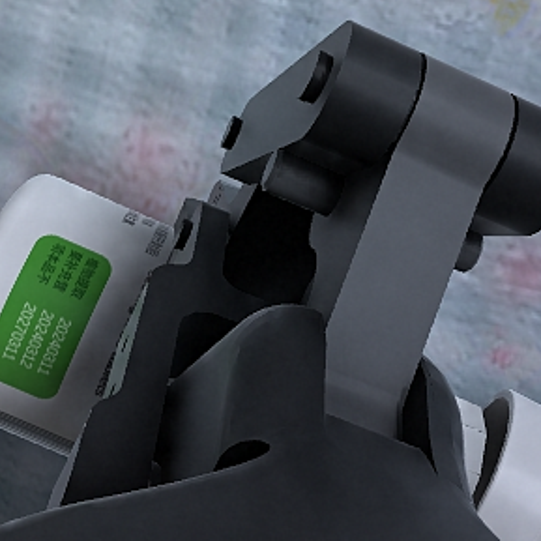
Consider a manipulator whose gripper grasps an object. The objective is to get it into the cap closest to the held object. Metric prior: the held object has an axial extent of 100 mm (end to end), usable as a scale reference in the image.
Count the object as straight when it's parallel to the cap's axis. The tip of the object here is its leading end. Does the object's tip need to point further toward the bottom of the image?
Yes
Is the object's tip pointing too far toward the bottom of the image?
No
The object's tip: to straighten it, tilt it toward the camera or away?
Toward, by 8°.
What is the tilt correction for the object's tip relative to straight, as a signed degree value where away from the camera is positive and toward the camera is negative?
-8°
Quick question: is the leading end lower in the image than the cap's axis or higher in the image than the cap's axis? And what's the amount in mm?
lower, 2.7 mm
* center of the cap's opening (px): (467, 474)
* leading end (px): (445, 478)
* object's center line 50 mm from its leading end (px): (218, 380)
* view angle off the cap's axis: 76°
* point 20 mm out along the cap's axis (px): (377, 427)
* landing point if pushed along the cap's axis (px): (460, 486)
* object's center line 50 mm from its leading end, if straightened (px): (225, 362)
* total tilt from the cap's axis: 9°
